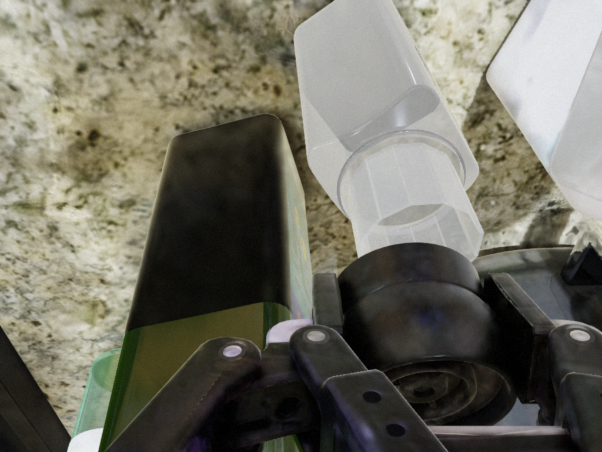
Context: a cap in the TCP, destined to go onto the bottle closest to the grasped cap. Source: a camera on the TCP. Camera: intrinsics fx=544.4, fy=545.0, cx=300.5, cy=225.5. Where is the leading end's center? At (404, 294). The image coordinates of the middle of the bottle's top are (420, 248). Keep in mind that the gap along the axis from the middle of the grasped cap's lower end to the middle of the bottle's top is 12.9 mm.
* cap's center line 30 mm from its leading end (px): (420, 376)
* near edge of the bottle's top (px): (408, 203)
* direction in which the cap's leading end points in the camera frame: [-0.02, -0.68, 0.73]
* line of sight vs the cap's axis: 51°
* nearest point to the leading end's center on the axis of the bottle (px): (429, 277)
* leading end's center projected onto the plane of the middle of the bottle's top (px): (396, 265)
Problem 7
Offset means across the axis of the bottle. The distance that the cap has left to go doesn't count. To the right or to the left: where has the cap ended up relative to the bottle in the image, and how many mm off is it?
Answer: To the left, 9.1 mm
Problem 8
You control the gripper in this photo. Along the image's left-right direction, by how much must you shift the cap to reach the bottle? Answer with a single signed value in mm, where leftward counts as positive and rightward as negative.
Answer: -9.1 mm
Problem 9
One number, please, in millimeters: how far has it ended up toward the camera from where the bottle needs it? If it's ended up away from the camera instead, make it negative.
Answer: -4.8 mm
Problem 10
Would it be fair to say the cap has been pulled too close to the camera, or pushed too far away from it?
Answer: pushed
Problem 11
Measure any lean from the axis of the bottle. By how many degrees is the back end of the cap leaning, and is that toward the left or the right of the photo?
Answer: 2°, toward the left.
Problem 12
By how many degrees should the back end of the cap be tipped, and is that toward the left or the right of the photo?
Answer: 2°, toward the right.
